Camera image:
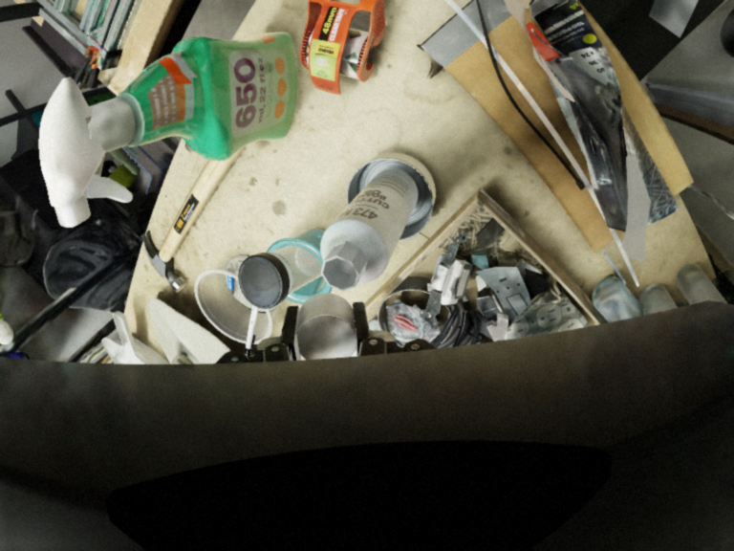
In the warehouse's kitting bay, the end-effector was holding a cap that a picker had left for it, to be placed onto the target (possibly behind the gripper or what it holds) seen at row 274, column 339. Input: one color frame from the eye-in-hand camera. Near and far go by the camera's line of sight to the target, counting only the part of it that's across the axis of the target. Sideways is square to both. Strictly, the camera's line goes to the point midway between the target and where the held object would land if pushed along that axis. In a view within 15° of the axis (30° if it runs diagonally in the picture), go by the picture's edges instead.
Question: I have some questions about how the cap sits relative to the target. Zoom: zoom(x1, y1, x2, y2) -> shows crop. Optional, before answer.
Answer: zoom(270, 240, 400, 370)
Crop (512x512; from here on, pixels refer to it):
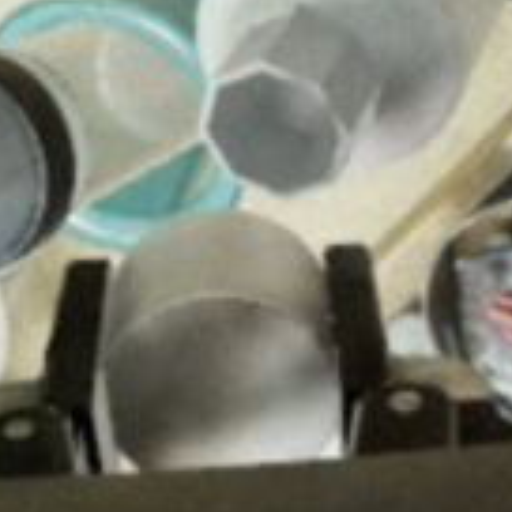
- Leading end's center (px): (220, 306)
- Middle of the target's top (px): (271, 133)
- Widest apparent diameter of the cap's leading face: 220 px
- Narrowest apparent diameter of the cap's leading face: 190 px
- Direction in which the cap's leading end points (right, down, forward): [-0.09, -0.39, 0.91]
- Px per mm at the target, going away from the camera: 4.8
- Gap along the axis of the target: 38.9 mm
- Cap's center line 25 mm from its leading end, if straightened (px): (154, 418)
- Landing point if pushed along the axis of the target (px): (305, 165)
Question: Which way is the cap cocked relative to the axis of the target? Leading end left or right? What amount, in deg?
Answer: Left, 14.1°
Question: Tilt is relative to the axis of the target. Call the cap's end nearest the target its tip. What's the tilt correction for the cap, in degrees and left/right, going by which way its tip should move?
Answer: 14.1° right
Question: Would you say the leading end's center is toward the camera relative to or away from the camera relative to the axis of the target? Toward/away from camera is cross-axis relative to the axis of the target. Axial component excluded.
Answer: Away
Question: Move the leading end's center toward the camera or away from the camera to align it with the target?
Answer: Toward
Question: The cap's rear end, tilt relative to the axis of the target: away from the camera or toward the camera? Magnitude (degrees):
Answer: Toward, 18.7°
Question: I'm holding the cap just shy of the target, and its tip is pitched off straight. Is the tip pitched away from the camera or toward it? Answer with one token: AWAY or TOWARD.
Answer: AWAY
